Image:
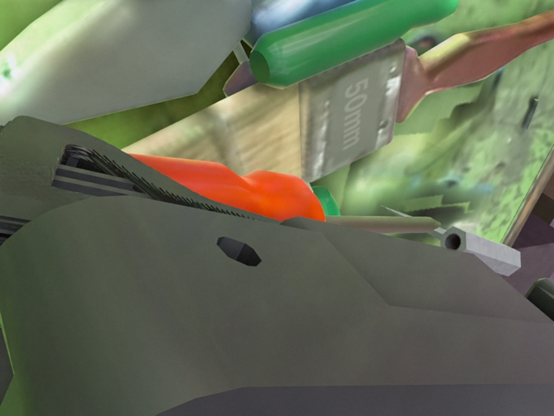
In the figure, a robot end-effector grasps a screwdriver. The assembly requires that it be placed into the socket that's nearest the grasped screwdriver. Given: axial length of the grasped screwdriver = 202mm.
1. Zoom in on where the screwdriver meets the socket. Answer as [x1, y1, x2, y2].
[390, 190, 490, 290]
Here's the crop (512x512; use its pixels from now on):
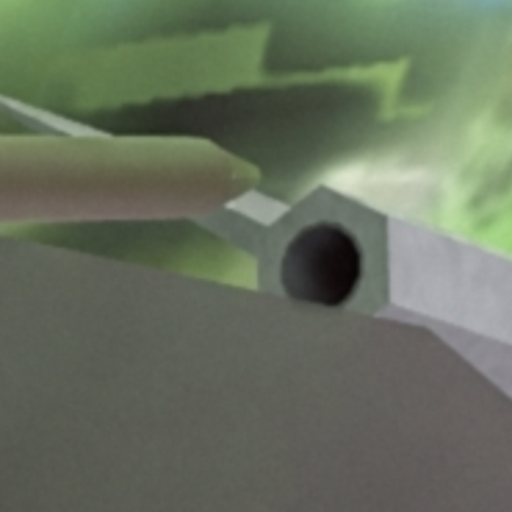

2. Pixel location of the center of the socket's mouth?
[322, 268]

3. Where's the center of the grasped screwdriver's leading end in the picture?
[249, 177]

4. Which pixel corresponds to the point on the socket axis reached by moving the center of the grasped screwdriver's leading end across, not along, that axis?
[243, 241]

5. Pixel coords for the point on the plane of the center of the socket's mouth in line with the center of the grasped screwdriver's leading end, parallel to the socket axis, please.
[328, 205]

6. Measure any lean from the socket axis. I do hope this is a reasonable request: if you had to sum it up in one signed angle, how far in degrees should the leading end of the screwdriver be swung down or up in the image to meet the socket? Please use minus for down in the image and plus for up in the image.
-9°

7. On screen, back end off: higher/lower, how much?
Lower, 9°

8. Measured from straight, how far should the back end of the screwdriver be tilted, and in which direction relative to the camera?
12°, away from the camera

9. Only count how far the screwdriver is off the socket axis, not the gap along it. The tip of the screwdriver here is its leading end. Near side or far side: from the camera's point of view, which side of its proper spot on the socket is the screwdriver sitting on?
Far side

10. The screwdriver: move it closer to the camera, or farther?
Closer
